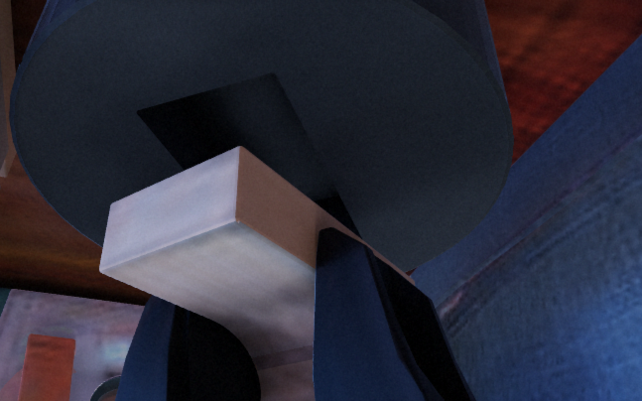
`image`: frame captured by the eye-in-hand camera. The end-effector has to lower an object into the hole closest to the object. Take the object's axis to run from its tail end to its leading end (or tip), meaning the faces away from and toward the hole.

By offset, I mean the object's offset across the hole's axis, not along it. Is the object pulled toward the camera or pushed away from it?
pulled
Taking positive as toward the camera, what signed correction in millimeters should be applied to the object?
-10.9 mm
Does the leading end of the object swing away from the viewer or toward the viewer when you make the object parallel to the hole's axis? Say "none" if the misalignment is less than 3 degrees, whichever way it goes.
away
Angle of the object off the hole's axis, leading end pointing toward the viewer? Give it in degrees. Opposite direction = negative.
5
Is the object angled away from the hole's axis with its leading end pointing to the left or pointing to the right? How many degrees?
2 degrees left
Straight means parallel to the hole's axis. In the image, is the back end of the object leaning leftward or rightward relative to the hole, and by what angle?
Rightward, 2°
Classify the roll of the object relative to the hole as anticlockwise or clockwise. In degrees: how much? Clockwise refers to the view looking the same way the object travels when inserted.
14 degrees anticlockwise
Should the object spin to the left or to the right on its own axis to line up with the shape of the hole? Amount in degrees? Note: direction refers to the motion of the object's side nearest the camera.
14 degrees right
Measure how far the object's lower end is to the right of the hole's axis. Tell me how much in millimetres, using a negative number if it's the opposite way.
4.4
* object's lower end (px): (281,245)
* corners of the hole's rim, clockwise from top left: (134,111), (274,71), (363,241), (258,259)
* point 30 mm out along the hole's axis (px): (256,299)
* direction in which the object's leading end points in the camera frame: [0.00, -0.88, 0.47]
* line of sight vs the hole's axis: 52 degrees
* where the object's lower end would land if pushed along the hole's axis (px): (286,155)
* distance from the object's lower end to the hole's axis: 11.8 mm
